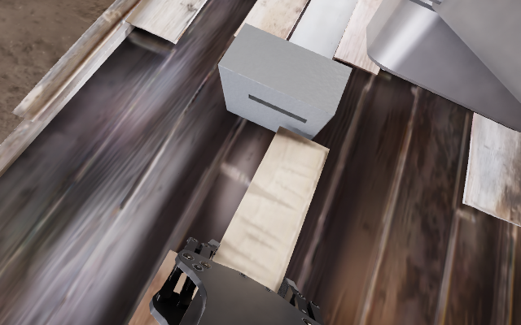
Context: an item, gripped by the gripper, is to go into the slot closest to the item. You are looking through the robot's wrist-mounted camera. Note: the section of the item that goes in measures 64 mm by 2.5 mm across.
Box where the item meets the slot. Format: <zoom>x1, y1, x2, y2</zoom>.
<zoom>150, 75, 400, 325</zoom>
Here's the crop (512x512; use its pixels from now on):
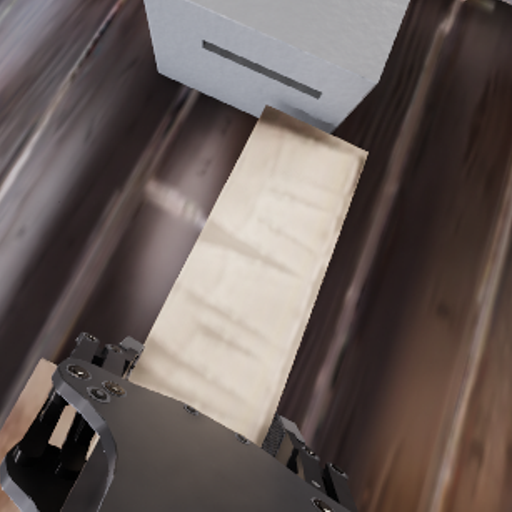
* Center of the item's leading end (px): [316, 129]
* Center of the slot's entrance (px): [261, 69]
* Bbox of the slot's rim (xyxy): [202, 39, 323, 99]
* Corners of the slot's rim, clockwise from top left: [202, 39], [323, 93], [318, 99], [202, 47]
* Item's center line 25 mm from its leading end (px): [301, 164]
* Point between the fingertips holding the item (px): [201, 396]
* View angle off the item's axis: 56.3°
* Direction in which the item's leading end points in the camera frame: [0.42, -0.83, 0.36]
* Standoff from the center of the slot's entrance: 7.1 mm
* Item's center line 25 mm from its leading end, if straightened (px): [300, 166]
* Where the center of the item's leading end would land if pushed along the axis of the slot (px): [320, 118]

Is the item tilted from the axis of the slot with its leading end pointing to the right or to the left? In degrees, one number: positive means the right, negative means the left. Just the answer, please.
+1.1

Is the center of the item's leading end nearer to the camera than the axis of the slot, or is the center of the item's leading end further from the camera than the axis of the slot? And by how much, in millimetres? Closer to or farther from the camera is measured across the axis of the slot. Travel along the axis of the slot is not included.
22.3 mm further

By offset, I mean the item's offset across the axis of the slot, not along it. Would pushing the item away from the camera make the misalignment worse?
Yes

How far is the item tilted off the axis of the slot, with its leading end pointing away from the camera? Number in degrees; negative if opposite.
+5.9

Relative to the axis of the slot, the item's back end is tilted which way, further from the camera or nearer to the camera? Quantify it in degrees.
5.9° nearer

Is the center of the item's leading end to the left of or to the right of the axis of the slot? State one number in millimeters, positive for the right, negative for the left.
+41.0

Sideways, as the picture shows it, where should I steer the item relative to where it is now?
Further left
